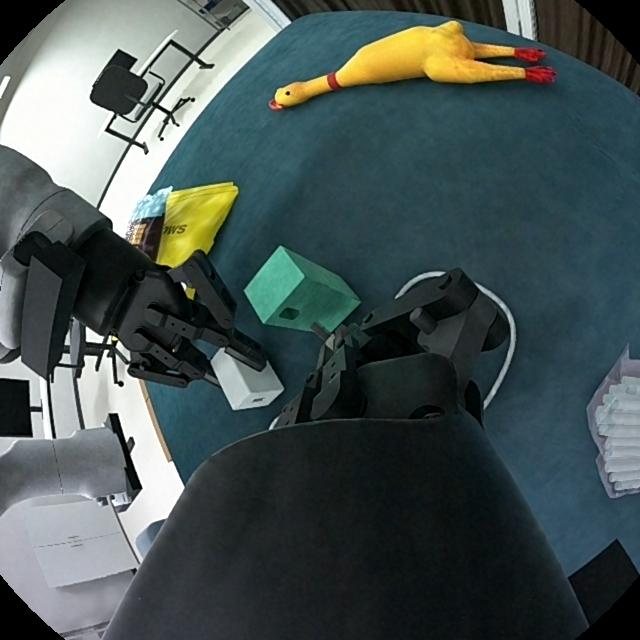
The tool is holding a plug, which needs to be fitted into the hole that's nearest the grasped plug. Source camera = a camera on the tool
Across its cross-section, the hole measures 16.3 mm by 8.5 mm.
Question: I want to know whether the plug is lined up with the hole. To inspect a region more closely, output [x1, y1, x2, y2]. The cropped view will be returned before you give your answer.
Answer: [250, 260, 350, 360]
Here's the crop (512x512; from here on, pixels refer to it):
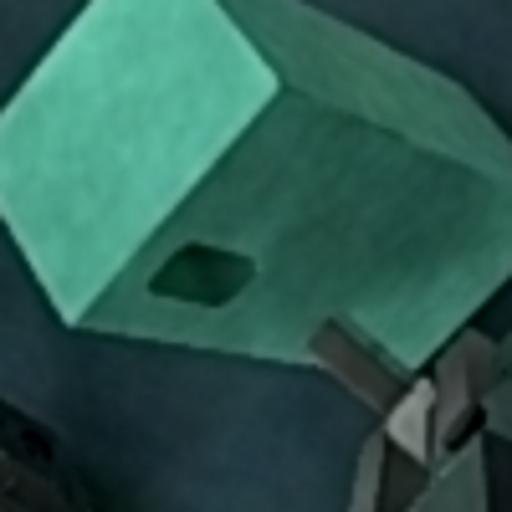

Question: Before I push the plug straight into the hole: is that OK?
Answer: No. Swing the plug's tail end 14° left and 22° toward the camera, pivoting on its leading end. Twist it 10° counterclockwise, as seen from its tail end. Move the plug 7.6 mm left. Then push it straight in.

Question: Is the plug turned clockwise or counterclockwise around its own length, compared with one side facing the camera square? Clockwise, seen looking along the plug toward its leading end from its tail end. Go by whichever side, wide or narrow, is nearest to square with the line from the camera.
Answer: Counterclockwise

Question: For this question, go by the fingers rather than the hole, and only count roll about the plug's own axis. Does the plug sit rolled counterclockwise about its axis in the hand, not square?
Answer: No
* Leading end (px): (323, 329)
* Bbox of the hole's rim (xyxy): [138, 239, 268, 309]
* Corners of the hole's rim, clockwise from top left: (184, 239), (268, 261), (224, 309), (138, 291)
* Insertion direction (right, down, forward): [-0.54, -0.72, 0.44]

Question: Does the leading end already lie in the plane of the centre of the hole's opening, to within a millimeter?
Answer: No
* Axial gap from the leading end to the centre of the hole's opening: 14.8 mm
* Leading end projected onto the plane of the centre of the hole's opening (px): (257, 236)
